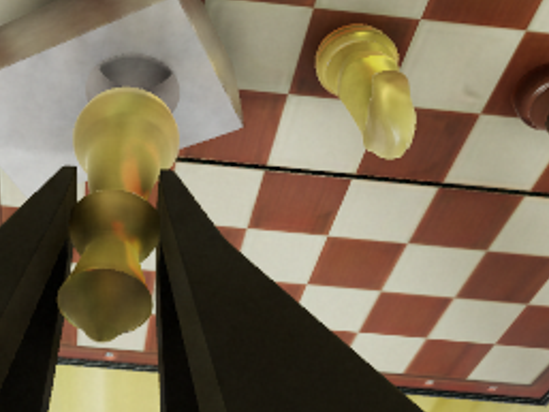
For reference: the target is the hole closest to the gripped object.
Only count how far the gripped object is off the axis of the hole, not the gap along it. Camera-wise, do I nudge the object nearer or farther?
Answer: farther
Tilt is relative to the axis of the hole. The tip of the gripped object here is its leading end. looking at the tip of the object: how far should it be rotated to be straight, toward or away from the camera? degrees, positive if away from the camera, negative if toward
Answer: -6°
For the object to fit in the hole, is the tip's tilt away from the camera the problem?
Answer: Yes
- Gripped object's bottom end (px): (127, 128)
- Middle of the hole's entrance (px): (132, 93)
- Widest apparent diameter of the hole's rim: 95 px
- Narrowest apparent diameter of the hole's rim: 76 px
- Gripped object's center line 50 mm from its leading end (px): (105, 300)
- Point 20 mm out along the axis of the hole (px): (127, 140)
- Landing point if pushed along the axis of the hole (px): (131, 87)
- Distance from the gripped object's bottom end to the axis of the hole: 1.8 mm
